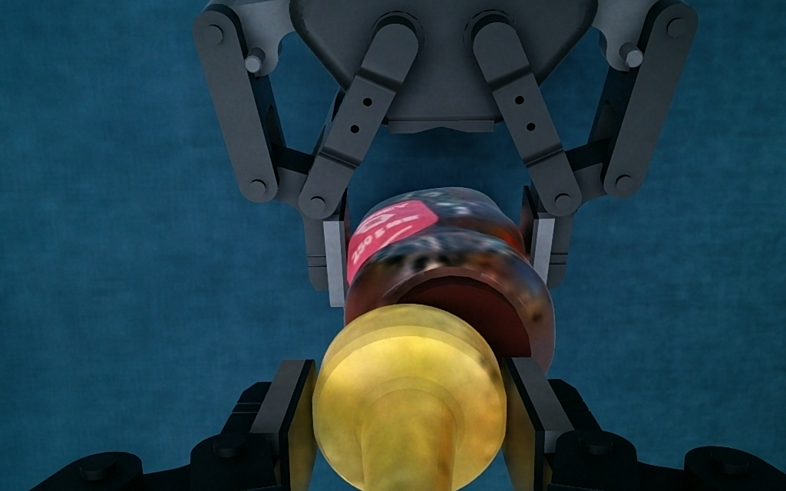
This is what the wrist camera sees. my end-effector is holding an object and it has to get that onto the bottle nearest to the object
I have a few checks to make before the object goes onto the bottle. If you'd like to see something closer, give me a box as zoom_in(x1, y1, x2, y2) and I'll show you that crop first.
zoom_in(190, 41, 640, 491)
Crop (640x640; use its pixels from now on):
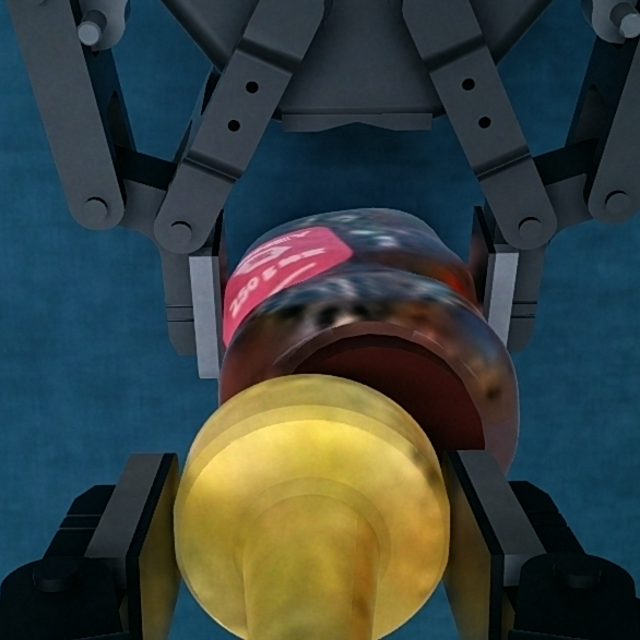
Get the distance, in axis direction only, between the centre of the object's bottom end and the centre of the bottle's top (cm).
1.10 cm
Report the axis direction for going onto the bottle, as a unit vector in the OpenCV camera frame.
[0.00, -0.20, 0.98]
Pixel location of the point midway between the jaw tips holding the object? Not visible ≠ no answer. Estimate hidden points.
(311, 524)
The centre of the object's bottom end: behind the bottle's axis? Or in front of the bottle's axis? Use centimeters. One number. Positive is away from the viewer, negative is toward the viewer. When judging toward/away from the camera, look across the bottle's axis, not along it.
0.13
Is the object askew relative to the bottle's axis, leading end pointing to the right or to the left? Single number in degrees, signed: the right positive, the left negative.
1.7
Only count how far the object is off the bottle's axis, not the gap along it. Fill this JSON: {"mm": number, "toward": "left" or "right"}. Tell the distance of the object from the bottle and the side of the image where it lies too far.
{"mm": 11.9, "toward": "left"}
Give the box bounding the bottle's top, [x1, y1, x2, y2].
[271, 347, 484, 549]
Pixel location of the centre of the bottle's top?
(377, 450)
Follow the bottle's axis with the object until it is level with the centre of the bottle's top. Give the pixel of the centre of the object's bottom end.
(309, 468)
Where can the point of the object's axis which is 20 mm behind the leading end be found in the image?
(311, 559)
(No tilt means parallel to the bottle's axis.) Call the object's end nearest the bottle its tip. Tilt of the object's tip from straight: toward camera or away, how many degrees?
Toward, 3.5°
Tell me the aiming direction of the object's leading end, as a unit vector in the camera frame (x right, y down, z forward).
[0.02, -0.26, 0.96]
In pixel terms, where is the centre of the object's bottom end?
(311, 493)
